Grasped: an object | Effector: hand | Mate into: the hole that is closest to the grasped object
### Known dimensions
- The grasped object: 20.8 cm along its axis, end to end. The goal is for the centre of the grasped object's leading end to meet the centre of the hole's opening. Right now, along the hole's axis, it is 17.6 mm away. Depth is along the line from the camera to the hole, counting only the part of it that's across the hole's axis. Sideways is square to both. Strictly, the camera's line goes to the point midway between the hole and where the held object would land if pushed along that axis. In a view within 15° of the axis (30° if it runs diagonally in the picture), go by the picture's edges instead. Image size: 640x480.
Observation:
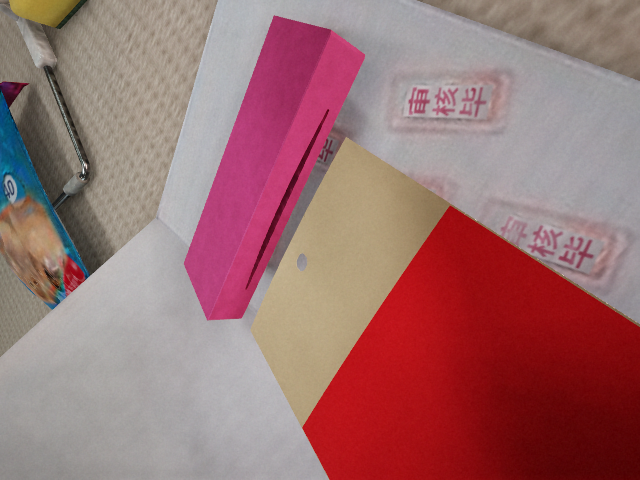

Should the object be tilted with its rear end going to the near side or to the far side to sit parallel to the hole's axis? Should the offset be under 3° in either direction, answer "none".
none
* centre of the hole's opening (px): (280, 208)
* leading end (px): (290, 244)
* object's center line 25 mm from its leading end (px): (336, 300)
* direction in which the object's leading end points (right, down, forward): [-0.52, -0.56, 0.64]
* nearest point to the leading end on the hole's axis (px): (306, 236)
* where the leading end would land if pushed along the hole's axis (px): (266, 215)
